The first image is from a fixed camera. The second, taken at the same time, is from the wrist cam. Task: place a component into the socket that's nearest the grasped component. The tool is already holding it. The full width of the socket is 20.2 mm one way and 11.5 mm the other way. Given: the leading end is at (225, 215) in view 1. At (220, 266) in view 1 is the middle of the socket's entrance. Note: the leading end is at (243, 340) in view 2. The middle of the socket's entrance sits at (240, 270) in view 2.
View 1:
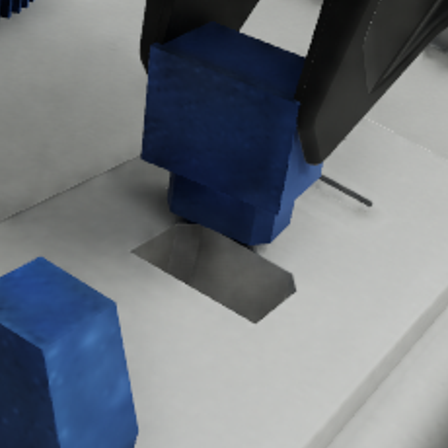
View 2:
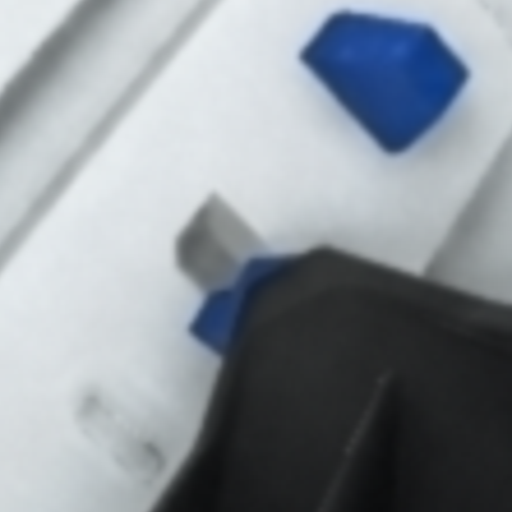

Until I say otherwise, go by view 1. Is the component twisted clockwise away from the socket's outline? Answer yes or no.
No

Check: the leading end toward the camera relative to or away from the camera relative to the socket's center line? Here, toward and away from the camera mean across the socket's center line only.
Away

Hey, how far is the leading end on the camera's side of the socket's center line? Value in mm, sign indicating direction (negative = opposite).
-9.3

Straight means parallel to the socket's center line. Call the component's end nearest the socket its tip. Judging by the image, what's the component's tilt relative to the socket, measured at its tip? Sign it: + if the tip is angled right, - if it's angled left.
4°

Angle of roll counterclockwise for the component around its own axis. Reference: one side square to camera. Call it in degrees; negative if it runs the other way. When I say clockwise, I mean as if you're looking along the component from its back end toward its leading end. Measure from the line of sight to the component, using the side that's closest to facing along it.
-27
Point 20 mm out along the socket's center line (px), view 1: (250, 145)
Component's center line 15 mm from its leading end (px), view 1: (238, 128)
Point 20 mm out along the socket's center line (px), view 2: (330, 266)
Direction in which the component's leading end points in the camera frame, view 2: [-0.63, -0.03, 0.78]
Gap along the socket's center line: 1.6 mm
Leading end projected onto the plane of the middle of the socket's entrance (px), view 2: (237, 340)
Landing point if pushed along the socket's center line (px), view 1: (223, 224)

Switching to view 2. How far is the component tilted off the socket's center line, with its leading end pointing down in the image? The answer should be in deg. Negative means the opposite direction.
0
